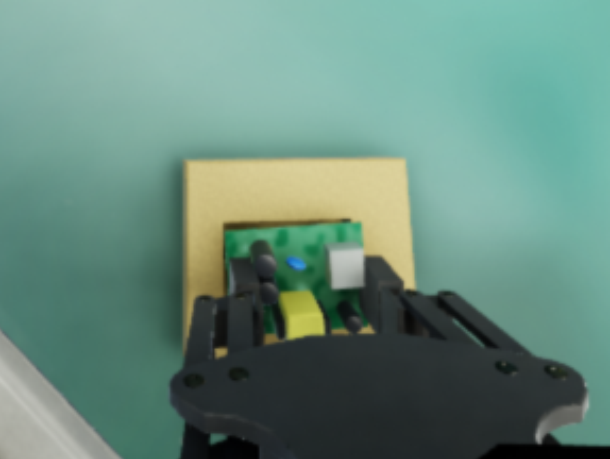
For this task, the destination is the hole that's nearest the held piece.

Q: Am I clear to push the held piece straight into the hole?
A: No. Swing the held piece's back end 5.6° right and 10.0° up in the image, pivoting on its leading end. Twist it 3.8° clockwise, as seen from its back end. Move the held piece 0.5 mm down in the image. Then guide it straight in.
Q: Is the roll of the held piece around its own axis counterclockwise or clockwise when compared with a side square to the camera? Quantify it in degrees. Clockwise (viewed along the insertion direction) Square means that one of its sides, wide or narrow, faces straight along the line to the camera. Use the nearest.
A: 21.5° clockwise
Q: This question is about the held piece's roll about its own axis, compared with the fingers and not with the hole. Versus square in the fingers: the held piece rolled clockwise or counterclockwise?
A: Counterclockwise
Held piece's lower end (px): (295, 277)
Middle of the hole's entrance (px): (290, 273)
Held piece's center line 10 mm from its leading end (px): (302, 291)
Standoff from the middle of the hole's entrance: 7.5 mm
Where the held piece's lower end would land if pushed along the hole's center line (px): (289, 272)
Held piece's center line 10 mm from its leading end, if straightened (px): (305, 285)
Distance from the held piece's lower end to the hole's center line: 0.5 mm
